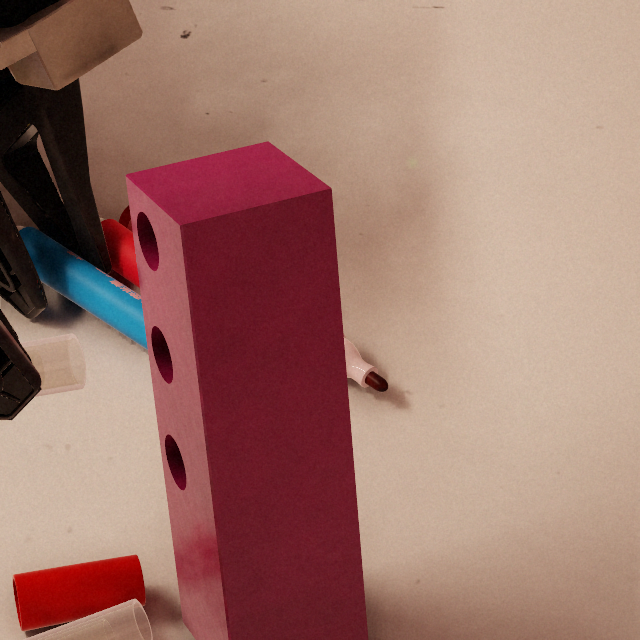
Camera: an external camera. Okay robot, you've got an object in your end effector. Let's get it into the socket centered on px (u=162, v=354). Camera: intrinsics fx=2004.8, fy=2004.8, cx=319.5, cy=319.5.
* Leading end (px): (77, 361)
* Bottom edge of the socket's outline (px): (169, 383)
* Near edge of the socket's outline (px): (169, 352)
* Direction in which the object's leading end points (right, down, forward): [0.90, -0.16, 0.40]
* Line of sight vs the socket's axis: 75°
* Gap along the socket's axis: 26.3 mm
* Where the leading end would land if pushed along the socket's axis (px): (168, 336)
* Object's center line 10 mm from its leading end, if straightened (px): (41, 370)
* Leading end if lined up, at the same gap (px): (72, 379)
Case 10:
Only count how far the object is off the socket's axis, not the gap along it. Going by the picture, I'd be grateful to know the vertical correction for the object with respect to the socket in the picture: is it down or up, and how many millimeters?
Down, 4.3 mm
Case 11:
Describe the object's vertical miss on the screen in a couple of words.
Too far up
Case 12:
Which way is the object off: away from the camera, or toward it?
toward
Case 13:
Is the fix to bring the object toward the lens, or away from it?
Away from the lens, 11.4 mm.
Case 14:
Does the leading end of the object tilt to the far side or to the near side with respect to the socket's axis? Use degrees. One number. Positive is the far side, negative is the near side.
+3
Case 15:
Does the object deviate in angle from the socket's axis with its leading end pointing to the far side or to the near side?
Far side
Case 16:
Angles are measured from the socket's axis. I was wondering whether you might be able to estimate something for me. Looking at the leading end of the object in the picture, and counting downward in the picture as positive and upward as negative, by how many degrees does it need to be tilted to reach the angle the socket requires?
-4°
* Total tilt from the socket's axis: 6°
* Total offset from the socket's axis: 12.2 mm
